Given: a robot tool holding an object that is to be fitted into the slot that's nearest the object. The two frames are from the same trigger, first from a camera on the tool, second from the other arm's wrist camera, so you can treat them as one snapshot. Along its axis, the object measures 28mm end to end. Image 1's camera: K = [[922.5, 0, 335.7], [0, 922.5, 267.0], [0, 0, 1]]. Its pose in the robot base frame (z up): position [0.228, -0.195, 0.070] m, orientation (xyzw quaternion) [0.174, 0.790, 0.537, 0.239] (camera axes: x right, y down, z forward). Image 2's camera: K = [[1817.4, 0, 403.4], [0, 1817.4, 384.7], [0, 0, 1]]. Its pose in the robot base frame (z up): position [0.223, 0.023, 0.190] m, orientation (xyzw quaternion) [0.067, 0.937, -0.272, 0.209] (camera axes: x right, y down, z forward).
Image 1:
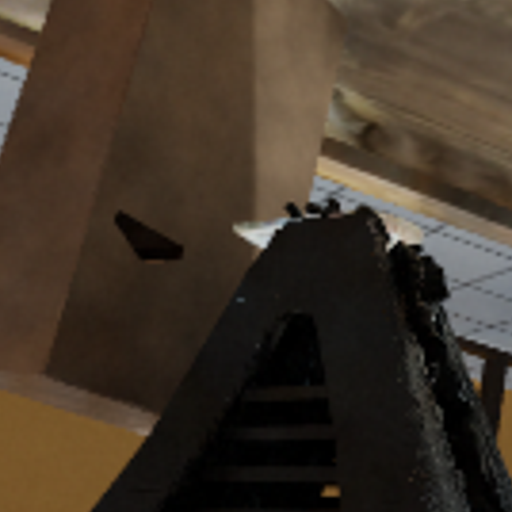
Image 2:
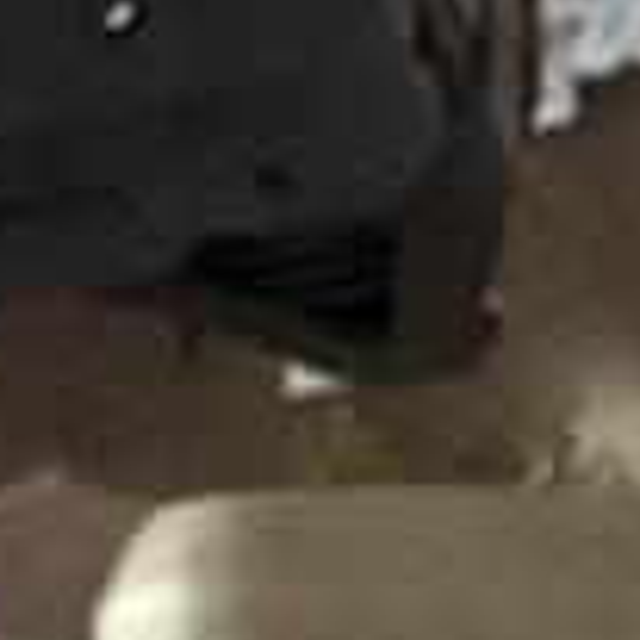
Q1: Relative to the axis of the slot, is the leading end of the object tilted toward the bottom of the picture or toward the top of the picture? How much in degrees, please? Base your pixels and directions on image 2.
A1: 0.3° up
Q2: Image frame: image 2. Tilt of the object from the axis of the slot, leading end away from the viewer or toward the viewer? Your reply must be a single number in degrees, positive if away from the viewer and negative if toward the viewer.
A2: 0.3
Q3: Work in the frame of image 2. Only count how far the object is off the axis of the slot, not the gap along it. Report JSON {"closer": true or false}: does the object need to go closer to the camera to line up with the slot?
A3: {"closer": false}
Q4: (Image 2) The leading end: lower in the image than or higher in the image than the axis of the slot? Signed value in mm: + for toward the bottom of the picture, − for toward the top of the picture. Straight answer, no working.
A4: 8
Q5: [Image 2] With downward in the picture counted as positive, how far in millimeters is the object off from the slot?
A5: +8 mm
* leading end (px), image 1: [250, 238]
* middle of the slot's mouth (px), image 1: [148, 244]
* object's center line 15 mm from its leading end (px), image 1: [334, 234]
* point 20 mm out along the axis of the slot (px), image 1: [252, 239]
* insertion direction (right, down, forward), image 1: [-0.83, 0.02, 0.56]
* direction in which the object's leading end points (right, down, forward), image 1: [-0.83, 0.02, 0.56]
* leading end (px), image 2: [288, 365]
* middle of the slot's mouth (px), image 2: [188, 324]
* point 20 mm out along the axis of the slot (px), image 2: [329, 283]
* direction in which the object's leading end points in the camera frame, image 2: [-0.90, 0.23, 0.36]
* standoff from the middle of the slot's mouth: 12 mm
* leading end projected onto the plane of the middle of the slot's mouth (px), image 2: [200, 389]
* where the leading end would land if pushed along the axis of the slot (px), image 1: [188, 241]
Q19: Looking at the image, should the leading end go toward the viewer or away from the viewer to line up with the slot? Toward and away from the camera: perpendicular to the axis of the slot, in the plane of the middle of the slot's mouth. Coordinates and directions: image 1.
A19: toward
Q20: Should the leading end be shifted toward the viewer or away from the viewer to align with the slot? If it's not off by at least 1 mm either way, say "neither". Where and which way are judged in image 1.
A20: toward
